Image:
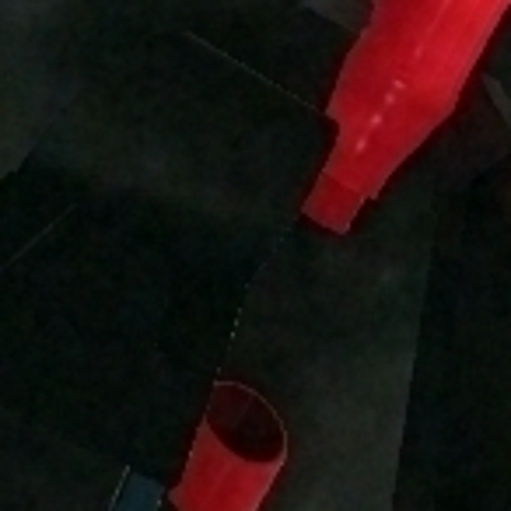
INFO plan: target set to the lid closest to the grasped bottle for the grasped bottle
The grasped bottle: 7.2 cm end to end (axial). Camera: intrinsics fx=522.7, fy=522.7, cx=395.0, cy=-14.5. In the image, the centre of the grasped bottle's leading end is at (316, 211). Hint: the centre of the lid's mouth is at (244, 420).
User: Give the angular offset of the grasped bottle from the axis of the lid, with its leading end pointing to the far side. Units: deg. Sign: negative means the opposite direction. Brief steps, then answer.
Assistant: If it were straight, the grasped bottle would be seen about 77° from end-on
It's seen about 78° from end-on
Its rear end leans 78 - 77 = 1° to the far side, so its leading end points to the near side
Answer: -1
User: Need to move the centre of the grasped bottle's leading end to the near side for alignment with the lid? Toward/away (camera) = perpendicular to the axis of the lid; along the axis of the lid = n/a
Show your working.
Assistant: Leading end at (316, 211), lid at (244, 420)
Gap along the axis ≈ 38.1 mm
Pushed straight in, it lands at (211, 383)
Its miss has a component of 9.4 px to the far side
Scale that way ≈ 3.2 px/mm
Offset = 9.4 / 3.2 = 2.9 mm
Answer: yes
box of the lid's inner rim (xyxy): [205, 385, 282, 460]
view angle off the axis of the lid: 61°
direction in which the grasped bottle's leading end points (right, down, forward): [-0.52, 0.83, -0.20]
